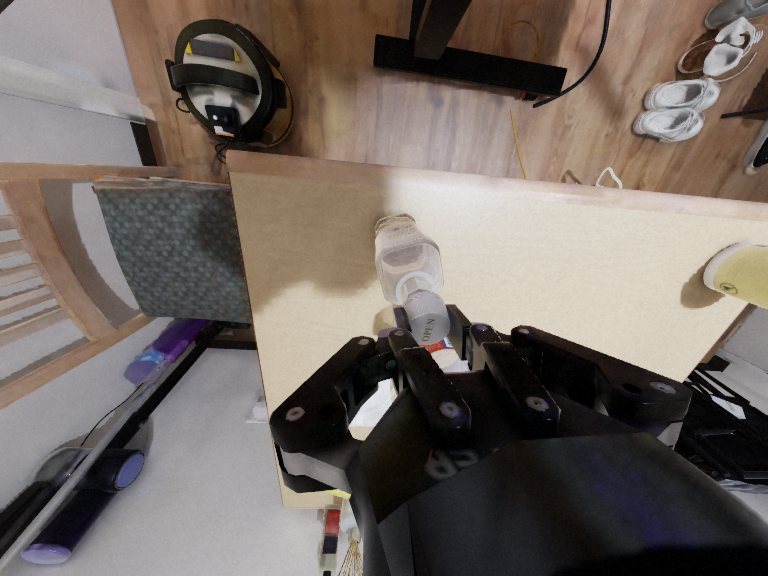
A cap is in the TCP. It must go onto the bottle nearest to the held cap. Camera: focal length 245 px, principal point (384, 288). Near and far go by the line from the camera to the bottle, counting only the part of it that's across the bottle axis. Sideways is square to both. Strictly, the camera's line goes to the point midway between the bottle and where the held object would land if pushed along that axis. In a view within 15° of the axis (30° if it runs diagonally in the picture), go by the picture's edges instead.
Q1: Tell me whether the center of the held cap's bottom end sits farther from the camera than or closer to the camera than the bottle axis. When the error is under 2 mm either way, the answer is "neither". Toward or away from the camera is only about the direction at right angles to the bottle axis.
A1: Farther
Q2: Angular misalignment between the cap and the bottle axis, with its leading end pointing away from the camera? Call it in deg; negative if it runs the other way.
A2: -10
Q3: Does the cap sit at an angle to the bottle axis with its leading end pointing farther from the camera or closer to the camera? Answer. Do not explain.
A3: Closer
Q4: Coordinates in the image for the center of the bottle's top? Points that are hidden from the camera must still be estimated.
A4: (420, 302)
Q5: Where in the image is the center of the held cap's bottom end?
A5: (422, 308)
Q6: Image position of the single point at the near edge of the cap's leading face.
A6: (416, 292)
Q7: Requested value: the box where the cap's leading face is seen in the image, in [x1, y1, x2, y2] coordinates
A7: [400, 291, 444, 324]
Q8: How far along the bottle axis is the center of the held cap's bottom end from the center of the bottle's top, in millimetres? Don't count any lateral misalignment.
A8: 4.0 mm
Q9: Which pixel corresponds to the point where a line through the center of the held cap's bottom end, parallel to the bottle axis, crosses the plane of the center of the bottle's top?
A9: (421, 305)
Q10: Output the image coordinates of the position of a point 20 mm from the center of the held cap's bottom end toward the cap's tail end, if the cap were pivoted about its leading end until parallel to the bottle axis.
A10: (428, 324)
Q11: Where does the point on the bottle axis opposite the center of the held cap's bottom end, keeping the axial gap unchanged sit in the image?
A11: (421, 305)
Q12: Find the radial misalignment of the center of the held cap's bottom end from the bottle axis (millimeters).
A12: 2.7 mm
